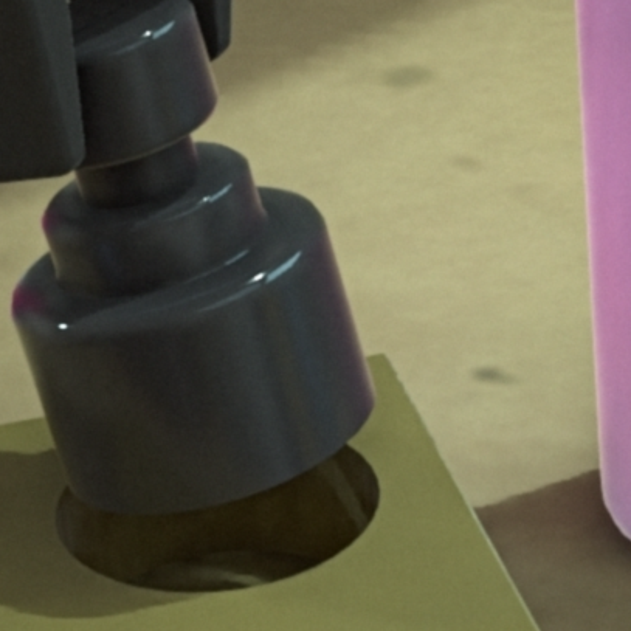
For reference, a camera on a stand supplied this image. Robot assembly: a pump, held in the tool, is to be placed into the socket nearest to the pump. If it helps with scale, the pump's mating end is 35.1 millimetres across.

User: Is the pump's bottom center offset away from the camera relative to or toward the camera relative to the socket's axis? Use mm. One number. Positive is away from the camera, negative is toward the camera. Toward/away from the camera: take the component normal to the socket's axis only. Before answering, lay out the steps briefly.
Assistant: Bottom at (220, 433), socket at (217, 502)
Gap along the axis ≈ 7.8 mm
Pushed straight in, it lands at (227, 493)
Its miss has a component of 7.7 px away from the camera
Scale that way ≈ 4.75 px/mm
Offset = 7.7 / 4.75 = 1.6 mm
=> 1.6
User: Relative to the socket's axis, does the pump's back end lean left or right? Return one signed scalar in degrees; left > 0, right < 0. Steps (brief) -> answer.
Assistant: Bottom at (220, 433)
30 mm back along its center line: (143, 187)
If it were straight, that would be at (195, 189)
The difference has a component of 52.4 px left
At about 9.46 px/mm, that's 52.4 / 9.46 = 5.5 mm
Its back end leans asin(5.5 / 30) = 11° that way, so its bottom points right
=> 11
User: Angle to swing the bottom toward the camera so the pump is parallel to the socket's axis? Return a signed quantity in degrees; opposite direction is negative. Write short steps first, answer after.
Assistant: If it were straight, the pump would be seen about 59° from end-on
It's seen about 66° from end-on
Its back end leans 66 - 59 = 7° away from the camera, so its bottom points toward the camera
=> -7
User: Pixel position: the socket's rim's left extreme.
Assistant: (54, 519)
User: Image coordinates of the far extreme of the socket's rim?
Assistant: (209, 420)
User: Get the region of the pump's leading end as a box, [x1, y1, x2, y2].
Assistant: [66, 357, 375, 514]
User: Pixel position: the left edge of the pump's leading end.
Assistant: (66, 476)
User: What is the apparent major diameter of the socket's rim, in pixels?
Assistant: 326 px
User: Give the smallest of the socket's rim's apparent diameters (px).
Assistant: 171 px
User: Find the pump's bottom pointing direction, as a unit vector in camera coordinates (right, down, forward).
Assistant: [0.25, 0.88, 0.41]
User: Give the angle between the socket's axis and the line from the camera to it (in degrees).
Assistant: 58 degrees
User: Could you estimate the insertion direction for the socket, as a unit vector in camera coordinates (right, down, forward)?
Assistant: [0.06, 0.86, 0.50]
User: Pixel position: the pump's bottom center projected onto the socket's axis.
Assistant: (211, 441)
